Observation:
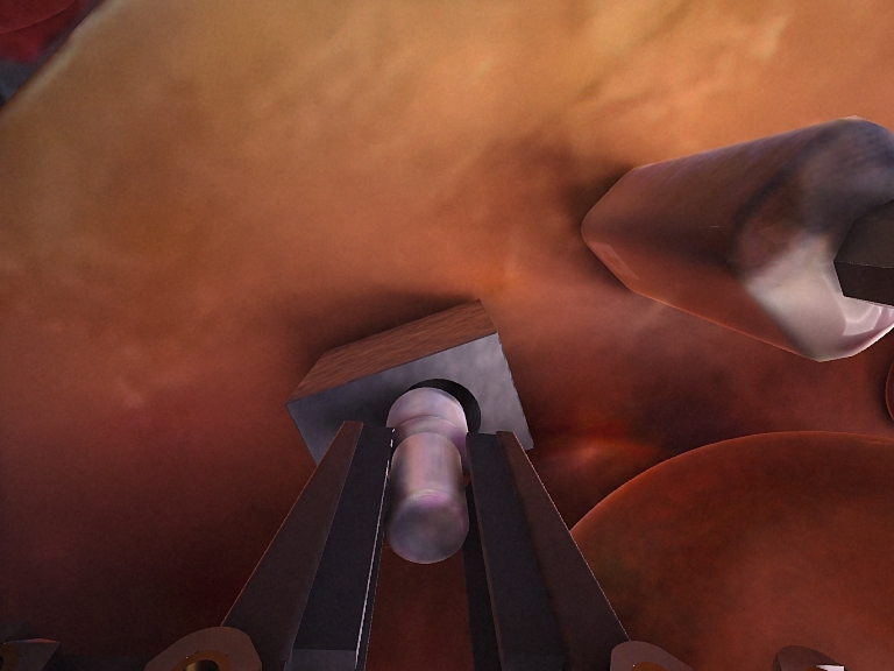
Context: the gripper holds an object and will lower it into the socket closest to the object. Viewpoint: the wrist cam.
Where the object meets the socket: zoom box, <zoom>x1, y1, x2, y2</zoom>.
<zoom>290, 350, 580, 640</zoom>
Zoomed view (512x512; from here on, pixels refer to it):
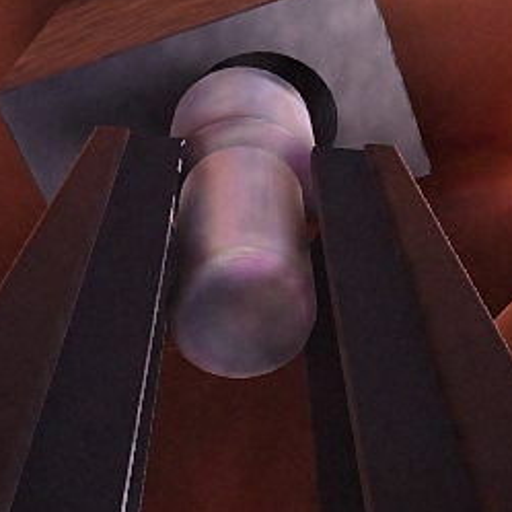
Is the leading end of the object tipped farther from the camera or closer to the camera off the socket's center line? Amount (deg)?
farther, 0.7 deg
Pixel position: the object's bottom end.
(241, 128)
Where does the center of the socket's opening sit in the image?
(260, 123)
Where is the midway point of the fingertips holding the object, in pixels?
(241, 216)
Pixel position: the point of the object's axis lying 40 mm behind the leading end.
(241, 285)
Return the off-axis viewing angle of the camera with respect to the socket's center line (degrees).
28.2 deg
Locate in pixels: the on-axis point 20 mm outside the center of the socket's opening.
(261, 188)
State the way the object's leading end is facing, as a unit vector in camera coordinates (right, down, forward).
[-0.05, -0.27, 0.96]
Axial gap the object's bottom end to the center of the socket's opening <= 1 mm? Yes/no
yes
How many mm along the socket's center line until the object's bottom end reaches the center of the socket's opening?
0 mm
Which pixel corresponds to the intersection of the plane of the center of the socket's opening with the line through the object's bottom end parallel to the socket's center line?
(241, 126)
